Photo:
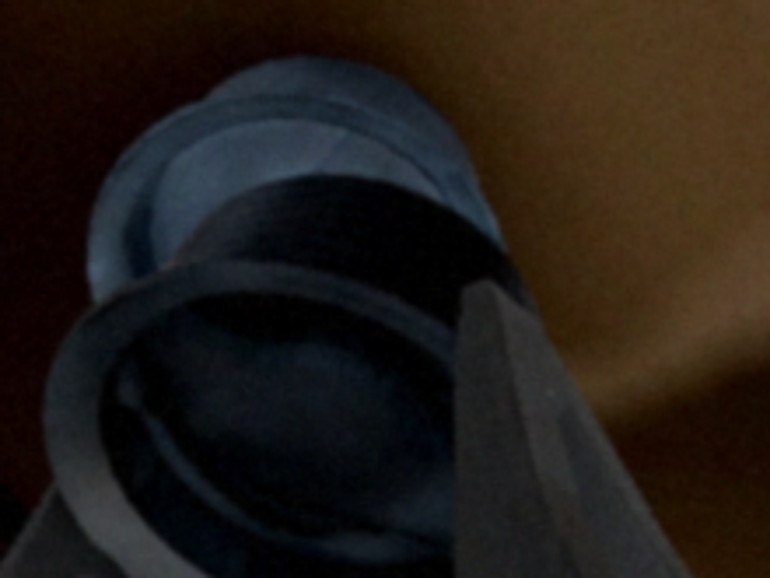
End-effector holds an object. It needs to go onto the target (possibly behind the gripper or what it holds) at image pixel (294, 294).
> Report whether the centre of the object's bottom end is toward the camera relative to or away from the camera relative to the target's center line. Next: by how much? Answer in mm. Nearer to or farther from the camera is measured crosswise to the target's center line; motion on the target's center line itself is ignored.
away, 2.4 mm
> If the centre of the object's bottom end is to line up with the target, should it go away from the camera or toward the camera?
toward
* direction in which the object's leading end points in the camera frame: [0.22, -0.46, 0.86]
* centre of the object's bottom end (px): [356, 340]
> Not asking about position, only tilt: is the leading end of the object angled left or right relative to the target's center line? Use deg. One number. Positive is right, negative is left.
+7
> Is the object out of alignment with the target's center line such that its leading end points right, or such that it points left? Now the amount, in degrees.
right, 7°
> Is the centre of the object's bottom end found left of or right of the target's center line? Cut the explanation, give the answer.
right
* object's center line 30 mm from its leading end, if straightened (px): [331, 462]
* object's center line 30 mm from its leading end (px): [305, 466]
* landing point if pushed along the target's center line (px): [359, 323]
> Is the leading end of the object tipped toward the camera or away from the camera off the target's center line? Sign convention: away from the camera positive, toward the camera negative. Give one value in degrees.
-5
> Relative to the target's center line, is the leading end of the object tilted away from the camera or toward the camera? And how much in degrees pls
toward, 5°
